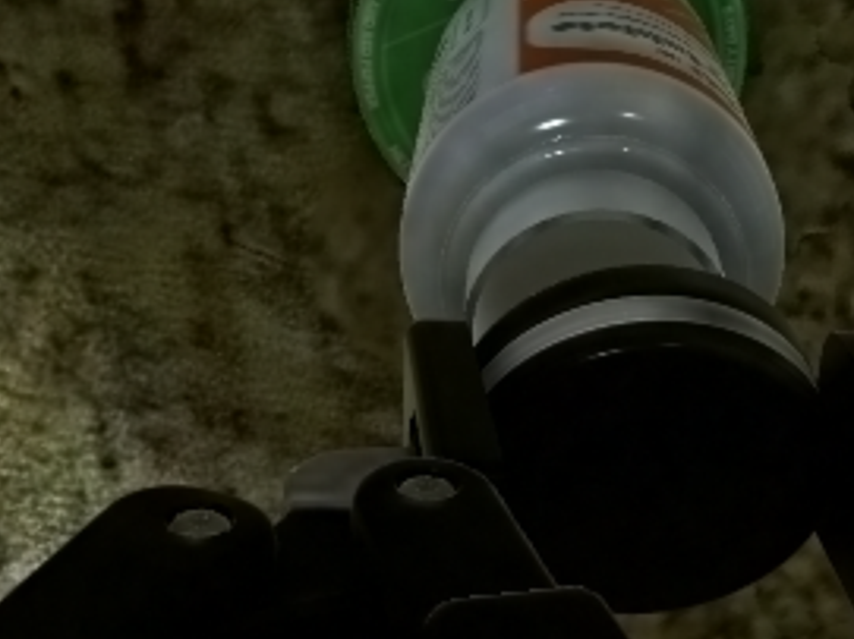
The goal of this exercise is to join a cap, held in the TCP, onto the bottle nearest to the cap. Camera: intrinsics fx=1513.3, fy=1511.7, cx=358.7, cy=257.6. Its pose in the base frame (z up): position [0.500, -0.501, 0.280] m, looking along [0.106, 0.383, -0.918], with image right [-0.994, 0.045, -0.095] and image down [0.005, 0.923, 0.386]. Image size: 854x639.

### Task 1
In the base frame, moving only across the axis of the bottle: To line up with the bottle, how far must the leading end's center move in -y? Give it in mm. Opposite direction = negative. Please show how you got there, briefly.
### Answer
Move right ≈ -2.7 mm, along [-0.99, -0.13, 0.00]
Move away from the camera ≈ -4.9 mm, along [-0.13, 0.99, 0.00]
y: -2.7 × -0.13 + -4.9 × 0.99 = -4.5 mm
So: 4.5
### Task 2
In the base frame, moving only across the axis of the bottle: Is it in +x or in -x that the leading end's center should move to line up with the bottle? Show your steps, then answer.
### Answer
Move right ≈ -2.7 mm, along [-0.99, -0.13, 0.00]
Move away from the camera ≈ -4.9 mm, along [-0.13, 0.99, 0.00]
x: -2.7 × -0.99 + -4.9 × -0.13 = 3.3 mm
So: +x
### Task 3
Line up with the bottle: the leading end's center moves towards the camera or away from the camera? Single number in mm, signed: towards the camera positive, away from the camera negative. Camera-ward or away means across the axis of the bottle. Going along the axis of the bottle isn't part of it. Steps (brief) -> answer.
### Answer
Leading end at (630, 403), bottle at (597, 335)
Gap along the axis ≈ 8.3 mm
Pushed straight on, it lands at (625, 370)
Its miss has a component of 37.7 px away from the camera
Scale that way ≈ 7.64 px/mm
Offset = 37.7 / 7.64 = 4.9 mm
So: 4.9
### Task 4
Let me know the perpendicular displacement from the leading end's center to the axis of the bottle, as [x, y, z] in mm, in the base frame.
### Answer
[3.3, -4.5, 0.0]
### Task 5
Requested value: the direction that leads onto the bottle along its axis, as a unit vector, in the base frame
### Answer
[0.00, 0.00, -1.00]
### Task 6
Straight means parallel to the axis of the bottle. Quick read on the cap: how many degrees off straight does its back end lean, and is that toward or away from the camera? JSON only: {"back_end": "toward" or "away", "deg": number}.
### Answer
{"back_end": "away", "deg": 14}
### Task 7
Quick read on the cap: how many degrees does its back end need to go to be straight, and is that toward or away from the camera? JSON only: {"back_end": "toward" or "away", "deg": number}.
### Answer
{"back_end": "toward", "deg": 14}
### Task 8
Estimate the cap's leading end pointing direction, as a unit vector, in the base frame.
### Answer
[0.07, -0.23, -0.97]
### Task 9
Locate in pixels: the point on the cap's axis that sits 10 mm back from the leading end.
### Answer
(642, 465)
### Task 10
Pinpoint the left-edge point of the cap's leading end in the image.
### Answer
(455, 427)
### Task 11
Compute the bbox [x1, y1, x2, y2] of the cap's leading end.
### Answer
[454, 262, 810, 527]
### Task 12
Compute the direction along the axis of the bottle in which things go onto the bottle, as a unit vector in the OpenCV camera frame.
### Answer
[0.10, -0.39, 0.92]
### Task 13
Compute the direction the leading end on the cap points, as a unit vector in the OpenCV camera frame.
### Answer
[0.02, -0.59, 0.81]
